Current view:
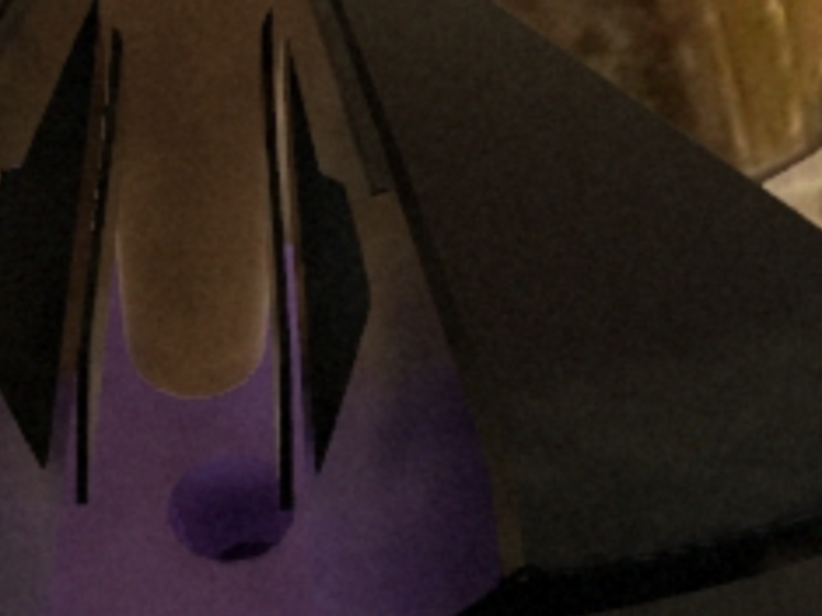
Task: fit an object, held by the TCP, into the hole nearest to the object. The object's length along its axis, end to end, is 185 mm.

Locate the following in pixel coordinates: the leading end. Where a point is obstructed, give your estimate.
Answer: (195, 352)
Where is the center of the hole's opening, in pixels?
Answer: (231, 506)
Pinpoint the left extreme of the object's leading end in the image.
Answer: (130, 362)
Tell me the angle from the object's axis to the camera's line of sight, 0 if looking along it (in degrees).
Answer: 36 degrees
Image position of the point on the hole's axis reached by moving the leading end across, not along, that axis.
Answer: (206, 415)
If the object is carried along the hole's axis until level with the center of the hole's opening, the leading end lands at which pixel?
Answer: (220, 451)
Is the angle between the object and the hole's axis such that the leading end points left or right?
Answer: Left
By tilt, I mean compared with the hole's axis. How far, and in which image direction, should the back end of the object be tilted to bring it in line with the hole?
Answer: 8° to the left
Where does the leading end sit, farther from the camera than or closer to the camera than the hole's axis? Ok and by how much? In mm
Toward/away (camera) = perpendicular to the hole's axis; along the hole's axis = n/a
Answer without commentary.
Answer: Farther, 10.6 mm
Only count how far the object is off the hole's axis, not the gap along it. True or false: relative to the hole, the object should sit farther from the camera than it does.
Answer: False
